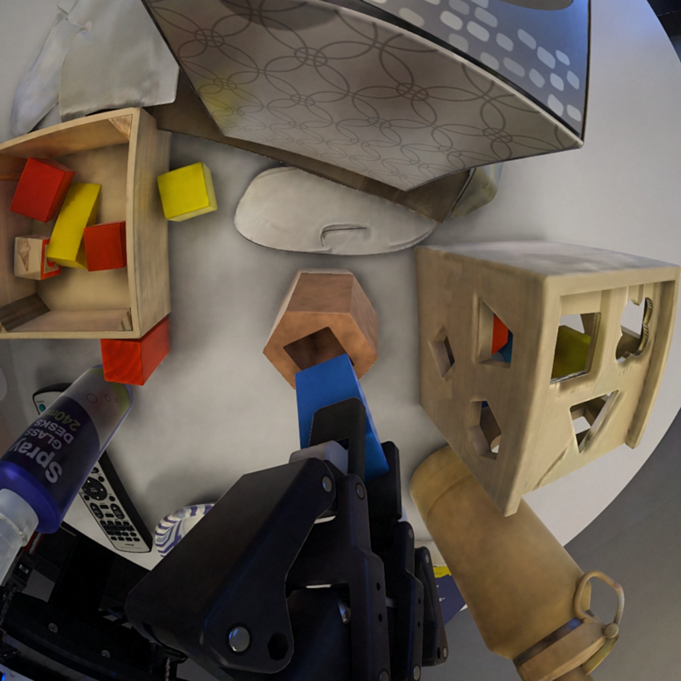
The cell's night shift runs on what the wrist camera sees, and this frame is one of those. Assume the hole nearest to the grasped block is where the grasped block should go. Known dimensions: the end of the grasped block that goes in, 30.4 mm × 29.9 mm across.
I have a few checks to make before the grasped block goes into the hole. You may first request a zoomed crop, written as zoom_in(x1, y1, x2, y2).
zoom_in(260, 280, 460, 480)
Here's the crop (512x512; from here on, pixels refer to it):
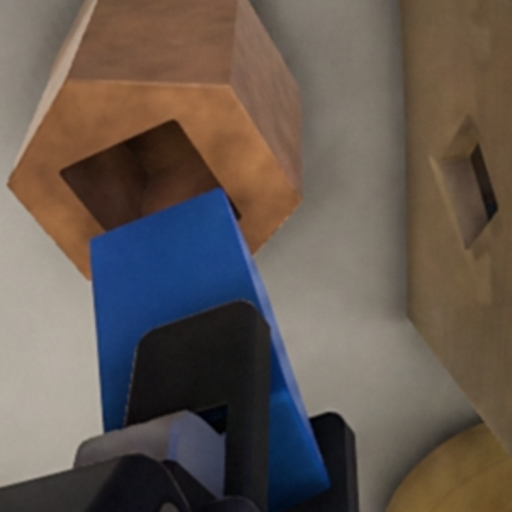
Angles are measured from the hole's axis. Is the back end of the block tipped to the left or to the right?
right
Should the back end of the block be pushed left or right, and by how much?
Left, 11.2°
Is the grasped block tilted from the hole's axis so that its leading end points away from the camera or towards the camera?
away
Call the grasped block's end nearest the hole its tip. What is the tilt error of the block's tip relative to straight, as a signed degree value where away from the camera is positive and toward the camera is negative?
+9.0°
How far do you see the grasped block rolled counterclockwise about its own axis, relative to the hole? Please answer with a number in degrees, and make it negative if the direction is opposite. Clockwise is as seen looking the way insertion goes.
-9.7
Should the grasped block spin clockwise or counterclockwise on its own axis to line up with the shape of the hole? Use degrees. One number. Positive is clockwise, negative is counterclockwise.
-9.7
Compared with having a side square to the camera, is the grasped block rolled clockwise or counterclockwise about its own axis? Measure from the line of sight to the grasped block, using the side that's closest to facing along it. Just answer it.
counterclockwise
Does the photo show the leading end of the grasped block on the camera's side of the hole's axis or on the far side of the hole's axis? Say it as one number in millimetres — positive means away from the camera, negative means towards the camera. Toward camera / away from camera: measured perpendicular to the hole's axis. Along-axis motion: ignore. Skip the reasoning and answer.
4.5
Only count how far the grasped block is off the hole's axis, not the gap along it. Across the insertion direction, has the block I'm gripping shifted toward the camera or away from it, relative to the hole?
It has shifted away from the camera.
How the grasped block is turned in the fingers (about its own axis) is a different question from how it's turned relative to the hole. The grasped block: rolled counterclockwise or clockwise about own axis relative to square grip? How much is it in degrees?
clockwise, 10.5 degrees
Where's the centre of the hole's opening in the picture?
(150, 194)
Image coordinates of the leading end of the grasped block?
(179, 263)
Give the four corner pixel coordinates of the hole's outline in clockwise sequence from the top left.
(55, 170), (175, 117), (244, 218), (129, 261)
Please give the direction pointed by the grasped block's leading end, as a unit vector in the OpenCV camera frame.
[-0.14, -0.49, 0.86]
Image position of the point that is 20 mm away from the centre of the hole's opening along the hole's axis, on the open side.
(138, 255)
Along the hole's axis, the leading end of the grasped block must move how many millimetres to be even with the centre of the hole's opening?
15.7 mm
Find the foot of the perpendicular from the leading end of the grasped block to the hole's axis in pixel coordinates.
(141, 241)
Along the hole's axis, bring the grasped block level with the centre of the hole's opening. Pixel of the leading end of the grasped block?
(185, 216)
